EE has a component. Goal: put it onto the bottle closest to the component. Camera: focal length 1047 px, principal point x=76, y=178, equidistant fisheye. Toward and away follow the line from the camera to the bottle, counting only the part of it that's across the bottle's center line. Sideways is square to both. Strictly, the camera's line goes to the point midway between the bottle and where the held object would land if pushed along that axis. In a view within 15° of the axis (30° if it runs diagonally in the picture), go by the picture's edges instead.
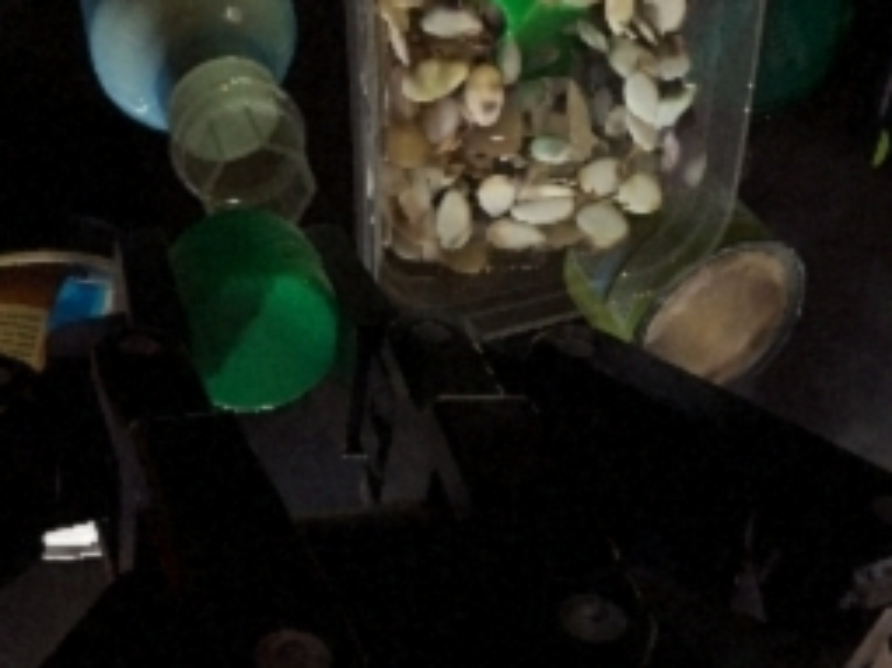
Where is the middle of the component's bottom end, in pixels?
x=237, y=279
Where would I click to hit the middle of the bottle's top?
x=259, y=192
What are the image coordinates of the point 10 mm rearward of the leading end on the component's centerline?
x=249, y=312
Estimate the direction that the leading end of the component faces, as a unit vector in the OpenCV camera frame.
[-0.04, -0.41, 0.91]
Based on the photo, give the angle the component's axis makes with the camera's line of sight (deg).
32
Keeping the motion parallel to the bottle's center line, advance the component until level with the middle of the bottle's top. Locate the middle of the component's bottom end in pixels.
x=213, y=205
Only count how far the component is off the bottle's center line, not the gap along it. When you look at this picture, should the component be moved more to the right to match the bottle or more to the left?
right
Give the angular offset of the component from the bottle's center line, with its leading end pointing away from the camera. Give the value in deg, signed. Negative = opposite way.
7
